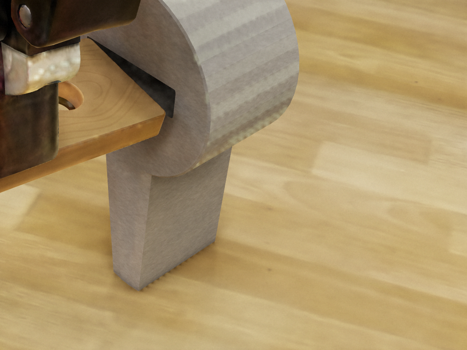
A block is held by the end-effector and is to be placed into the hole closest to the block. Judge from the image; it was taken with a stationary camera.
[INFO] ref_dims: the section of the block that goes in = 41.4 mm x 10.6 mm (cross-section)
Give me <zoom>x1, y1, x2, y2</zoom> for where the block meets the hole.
<zoom>10, 0, 220, 210</zoom>
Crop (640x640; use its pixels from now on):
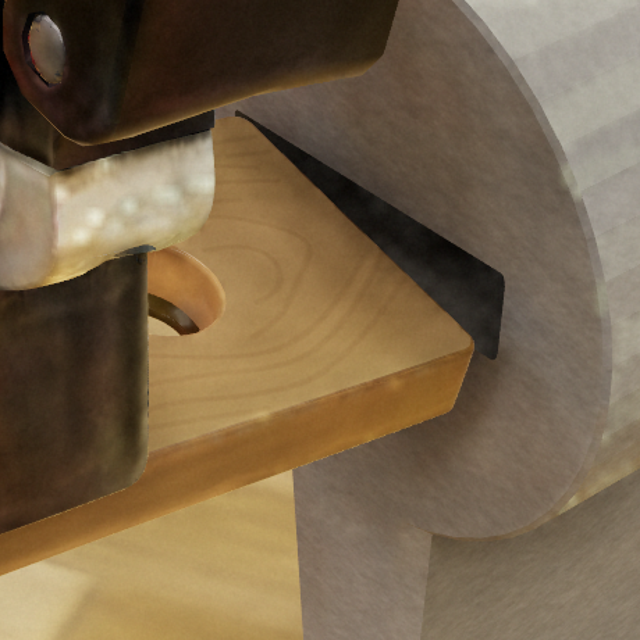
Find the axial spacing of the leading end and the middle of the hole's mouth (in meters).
0.0042 m
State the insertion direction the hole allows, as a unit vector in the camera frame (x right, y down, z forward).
[0.68, -0.42, 0.60]
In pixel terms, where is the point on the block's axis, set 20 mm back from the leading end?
[200, 300]
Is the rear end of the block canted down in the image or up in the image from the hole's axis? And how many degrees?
up, 7 degrees
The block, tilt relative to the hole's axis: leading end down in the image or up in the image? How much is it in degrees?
down, 7 degrees
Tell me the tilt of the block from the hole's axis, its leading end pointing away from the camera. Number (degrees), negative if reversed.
4
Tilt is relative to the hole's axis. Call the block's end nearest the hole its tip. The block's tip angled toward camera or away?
away
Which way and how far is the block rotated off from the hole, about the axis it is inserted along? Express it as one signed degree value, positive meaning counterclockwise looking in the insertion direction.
-11°
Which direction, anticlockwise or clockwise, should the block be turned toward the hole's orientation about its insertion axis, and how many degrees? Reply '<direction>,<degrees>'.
anticlockwise,11
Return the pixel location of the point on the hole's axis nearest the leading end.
[332, 248]
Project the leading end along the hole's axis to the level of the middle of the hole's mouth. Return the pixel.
[382, 239]
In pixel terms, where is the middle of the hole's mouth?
[362, 233]
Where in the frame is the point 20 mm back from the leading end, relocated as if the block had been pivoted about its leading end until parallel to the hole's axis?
[202, 326]
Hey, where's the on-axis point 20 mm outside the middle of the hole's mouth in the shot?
[215, 304]
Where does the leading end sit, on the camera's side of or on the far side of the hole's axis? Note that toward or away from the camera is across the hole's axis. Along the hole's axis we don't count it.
camera's side
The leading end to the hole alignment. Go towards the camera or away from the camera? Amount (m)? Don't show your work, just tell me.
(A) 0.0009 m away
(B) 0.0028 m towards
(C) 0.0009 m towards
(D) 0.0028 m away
D
